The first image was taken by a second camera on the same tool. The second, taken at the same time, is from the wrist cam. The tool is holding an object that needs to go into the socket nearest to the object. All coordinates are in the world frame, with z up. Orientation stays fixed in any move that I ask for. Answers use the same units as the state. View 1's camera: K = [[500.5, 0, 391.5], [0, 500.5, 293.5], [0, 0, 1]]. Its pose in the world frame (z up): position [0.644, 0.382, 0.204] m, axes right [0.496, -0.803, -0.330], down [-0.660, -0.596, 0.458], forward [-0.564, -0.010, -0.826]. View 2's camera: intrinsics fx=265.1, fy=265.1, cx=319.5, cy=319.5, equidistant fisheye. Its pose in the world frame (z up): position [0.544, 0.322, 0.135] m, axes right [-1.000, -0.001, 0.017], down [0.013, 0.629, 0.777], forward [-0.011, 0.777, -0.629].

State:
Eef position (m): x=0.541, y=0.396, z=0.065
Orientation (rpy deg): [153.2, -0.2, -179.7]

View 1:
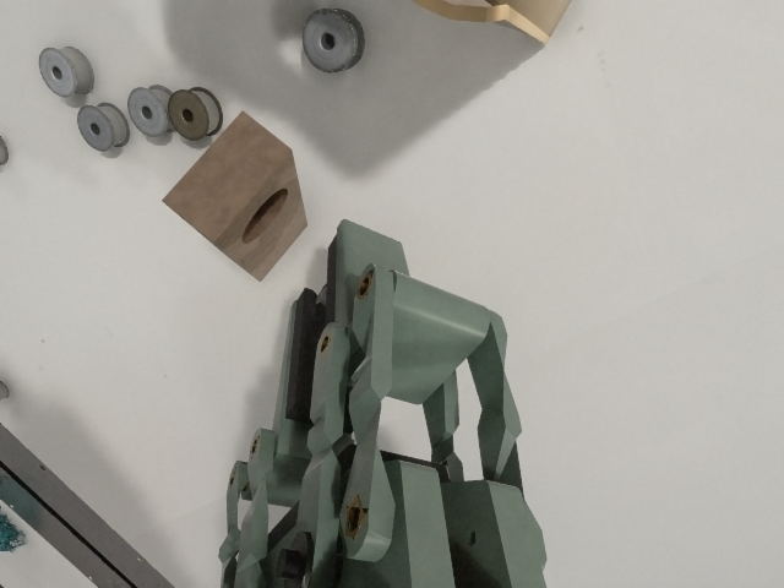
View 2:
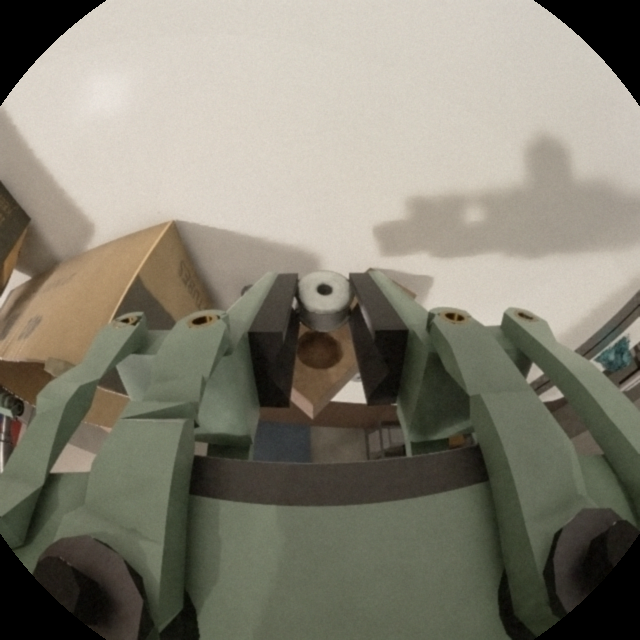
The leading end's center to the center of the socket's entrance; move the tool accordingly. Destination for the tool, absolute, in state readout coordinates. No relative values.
x=0.542, y=0.428, z=0.062

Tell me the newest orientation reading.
[153.2, -0.2, -179.7]
